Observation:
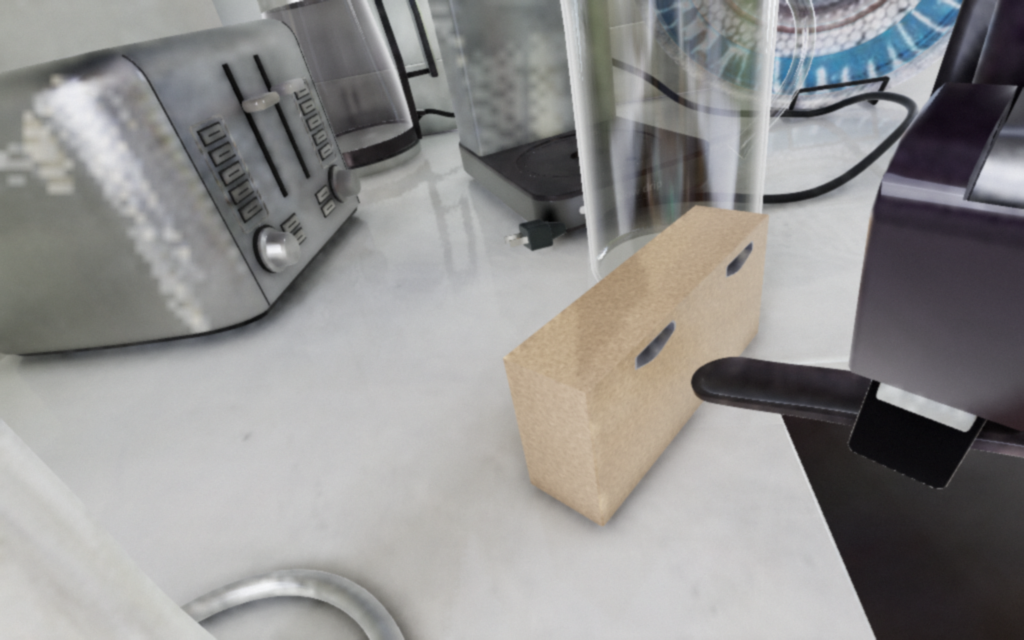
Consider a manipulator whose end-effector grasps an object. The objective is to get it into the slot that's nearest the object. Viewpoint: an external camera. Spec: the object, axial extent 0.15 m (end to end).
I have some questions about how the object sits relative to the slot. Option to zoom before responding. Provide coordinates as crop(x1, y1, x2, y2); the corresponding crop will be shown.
crop(520, 210, 940, 630)
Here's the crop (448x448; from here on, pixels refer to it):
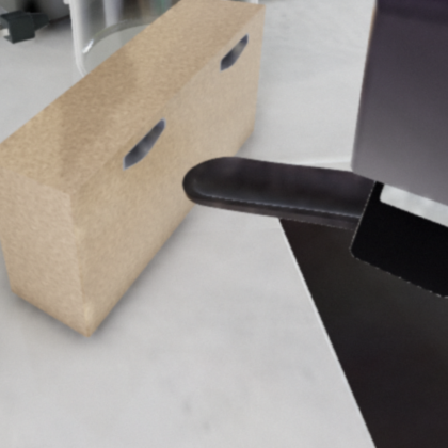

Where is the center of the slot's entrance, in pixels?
(145, 145)

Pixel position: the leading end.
(187, 175)

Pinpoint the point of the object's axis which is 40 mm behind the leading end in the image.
(320, 198)

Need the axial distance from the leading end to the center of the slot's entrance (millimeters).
21.3 mm

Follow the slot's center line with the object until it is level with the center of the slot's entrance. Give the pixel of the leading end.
(131, 155)

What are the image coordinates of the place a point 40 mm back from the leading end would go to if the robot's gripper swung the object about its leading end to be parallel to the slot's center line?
(320, 220)

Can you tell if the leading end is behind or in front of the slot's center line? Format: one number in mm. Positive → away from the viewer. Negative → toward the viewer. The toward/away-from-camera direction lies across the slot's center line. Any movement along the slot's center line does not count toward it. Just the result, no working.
-8.6

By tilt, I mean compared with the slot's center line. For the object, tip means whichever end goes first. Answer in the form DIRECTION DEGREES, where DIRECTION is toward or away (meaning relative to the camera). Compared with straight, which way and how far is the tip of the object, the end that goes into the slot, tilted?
away 9.1

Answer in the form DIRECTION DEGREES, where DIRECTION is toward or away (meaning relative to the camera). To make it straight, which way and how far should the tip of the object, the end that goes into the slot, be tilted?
toward 9.1

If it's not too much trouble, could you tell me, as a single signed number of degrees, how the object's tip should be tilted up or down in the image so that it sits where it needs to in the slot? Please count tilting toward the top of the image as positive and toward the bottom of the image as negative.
+8.3°

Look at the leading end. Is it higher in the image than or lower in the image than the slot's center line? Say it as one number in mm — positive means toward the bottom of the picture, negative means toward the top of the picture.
5.0

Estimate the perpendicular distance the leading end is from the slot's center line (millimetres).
9.9 mm
